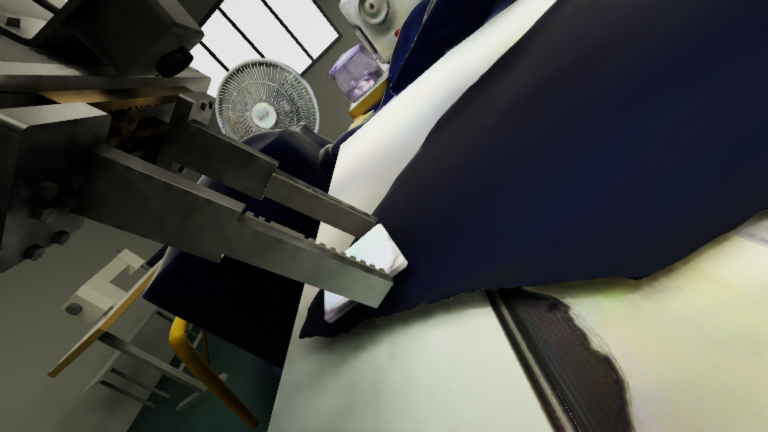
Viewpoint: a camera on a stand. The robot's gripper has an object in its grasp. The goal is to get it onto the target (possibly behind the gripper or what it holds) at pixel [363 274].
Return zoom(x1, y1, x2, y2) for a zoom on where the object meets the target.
zoom(240, 130, 490, 380)
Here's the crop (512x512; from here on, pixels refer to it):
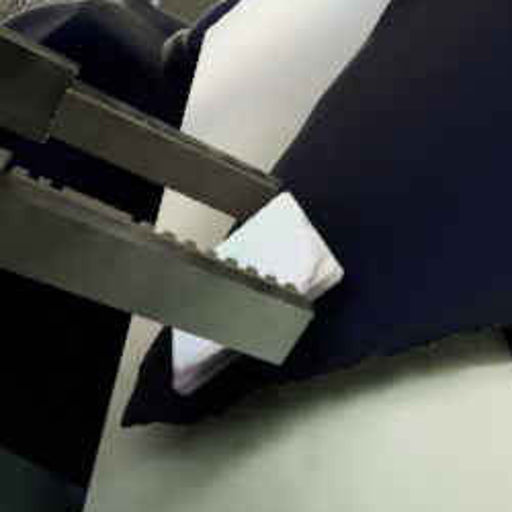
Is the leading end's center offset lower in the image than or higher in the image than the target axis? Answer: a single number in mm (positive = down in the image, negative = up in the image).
-1.4
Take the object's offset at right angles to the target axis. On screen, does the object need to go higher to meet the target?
No
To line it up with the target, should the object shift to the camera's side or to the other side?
the other side
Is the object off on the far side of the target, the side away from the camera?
No
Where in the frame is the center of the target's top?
(252, 295)
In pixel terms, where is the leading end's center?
(250, 284)
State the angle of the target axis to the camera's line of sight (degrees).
62.4
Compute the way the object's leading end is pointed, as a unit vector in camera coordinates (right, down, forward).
[0.64, 0.66, 0.39]
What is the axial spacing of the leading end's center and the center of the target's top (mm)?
3.0
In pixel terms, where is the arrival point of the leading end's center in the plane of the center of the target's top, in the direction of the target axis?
(259, 293)
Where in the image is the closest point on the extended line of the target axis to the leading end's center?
(243, 287)
